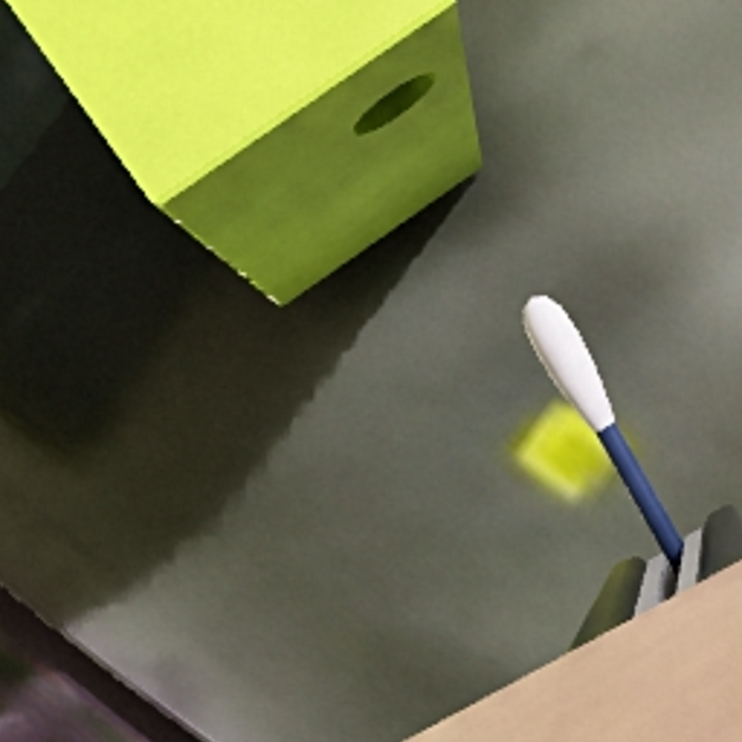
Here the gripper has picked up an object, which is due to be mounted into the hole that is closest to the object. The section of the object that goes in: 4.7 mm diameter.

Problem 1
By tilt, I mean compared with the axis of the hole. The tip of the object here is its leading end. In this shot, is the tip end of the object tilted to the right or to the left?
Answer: It's tilted to the right.

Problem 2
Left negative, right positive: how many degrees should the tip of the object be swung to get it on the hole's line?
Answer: -6°

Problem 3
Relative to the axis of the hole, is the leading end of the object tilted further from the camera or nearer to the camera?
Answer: Nearer

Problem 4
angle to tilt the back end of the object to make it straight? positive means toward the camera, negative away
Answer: +6°

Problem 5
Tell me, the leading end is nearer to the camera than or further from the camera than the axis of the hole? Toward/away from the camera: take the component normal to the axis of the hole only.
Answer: Further

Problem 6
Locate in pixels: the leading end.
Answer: (531, 297)

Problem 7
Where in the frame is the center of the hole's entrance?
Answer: (394, 104)

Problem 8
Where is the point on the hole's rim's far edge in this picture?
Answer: (401, 114)

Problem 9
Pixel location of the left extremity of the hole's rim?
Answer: (352, 134)

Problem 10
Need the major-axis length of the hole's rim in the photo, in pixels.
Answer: 102 px

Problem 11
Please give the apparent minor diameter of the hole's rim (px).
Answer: 25 px

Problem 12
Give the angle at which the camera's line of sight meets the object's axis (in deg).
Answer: 90 deg

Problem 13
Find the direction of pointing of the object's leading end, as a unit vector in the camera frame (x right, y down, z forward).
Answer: [-0.49, -0.87, -0.11]

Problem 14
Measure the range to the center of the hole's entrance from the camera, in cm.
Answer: 17.7 cm

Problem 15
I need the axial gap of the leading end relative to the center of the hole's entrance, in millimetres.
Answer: 23.3 mm

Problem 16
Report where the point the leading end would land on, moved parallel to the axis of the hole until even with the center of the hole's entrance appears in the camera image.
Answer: (397, 110)

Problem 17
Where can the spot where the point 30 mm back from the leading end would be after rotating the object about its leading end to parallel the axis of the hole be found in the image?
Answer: (704, 539)
